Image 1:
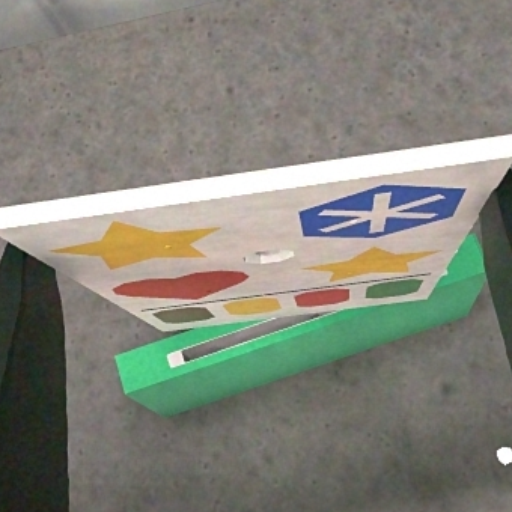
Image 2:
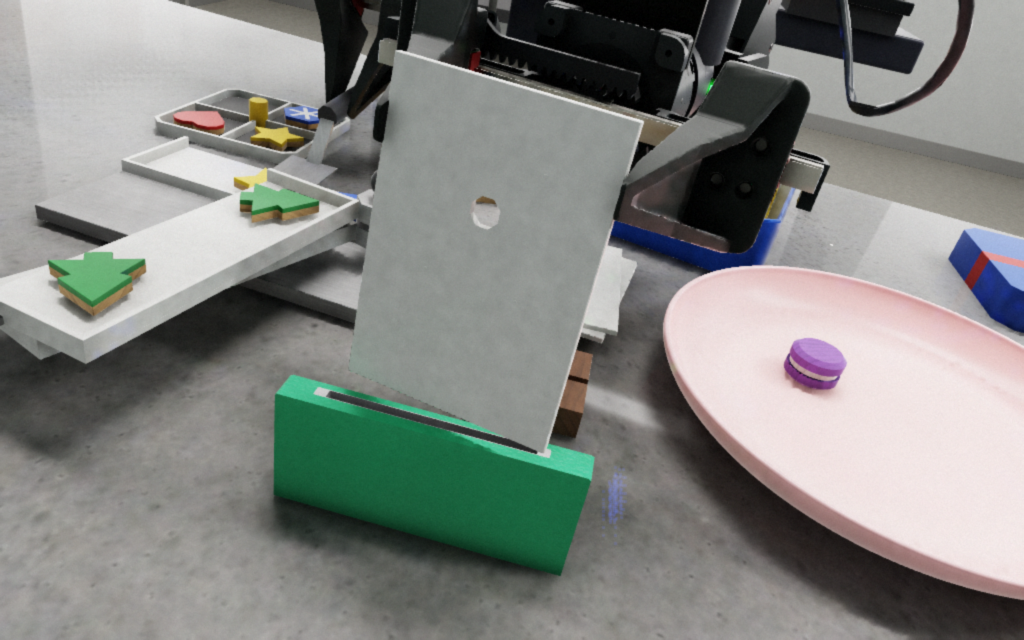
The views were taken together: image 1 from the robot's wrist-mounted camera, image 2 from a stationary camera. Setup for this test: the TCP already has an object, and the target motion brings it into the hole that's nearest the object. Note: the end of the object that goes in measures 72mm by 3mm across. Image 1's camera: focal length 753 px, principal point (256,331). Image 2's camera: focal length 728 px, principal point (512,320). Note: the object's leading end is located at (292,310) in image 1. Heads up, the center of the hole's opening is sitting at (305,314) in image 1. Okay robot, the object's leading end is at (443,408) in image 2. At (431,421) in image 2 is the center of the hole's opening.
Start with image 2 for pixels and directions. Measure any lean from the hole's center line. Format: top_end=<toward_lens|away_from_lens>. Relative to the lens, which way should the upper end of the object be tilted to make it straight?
top_end=toward_lens

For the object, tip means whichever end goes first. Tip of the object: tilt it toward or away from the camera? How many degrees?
Away, 6°

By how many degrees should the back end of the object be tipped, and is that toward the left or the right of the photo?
2°, toward the left.

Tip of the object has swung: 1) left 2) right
1

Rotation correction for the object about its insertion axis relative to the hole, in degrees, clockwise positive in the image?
-12

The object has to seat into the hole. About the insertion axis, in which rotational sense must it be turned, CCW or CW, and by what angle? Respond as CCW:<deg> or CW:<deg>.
CCW:12

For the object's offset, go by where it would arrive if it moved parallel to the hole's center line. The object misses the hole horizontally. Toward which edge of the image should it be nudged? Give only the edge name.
left

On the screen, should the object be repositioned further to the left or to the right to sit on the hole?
It should be repositioned further to the left.

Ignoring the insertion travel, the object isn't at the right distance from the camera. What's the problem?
It's too close to the camera.

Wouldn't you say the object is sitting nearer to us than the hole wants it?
Yes
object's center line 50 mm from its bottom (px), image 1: (276,270)
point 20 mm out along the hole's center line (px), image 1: (301,293)
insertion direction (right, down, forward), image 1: [0.13, 0.25, 0.96]
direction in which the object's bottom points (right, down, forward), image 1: [0.11, 0.14, 0.98]
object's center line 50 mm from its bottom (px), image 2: (474,268)
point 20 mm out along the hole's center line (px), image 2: (439,373)
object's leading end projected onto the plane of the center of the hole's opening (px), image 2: (441,425)
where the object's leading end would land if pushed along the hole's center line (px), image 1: (294,317)
